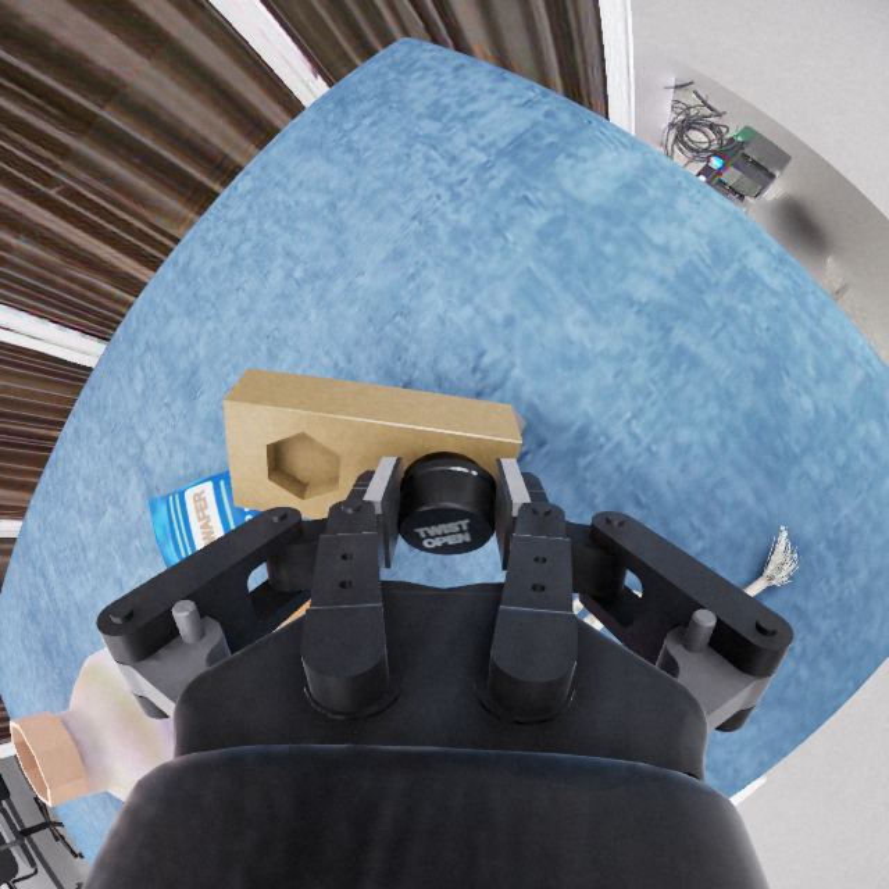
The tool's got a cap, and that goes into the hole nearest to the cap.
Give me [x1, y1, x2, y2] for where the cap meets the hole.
[310, 310, 550, 550]
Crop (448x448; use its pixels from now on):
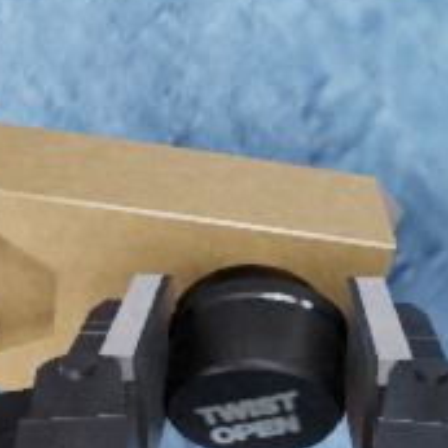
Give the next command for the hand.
Tilt the cap's rear end 4° right and 14° to the near side, pivoting on its leading end. Shift the cap 0.002 m left and 0.014 m to the far side. Then slide it straight in.
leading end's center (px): (258,336)
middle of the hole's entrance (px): (249,330)
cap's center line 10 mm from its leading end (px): (257,382)
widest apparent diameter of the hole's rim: 161 px
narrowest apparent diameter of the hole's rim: 124 px
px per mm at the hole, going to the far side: 3.7
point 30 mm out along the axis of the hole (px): (255,434)
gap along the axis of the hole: 0.019 m
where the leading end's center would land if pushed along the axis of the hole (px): (254,276)
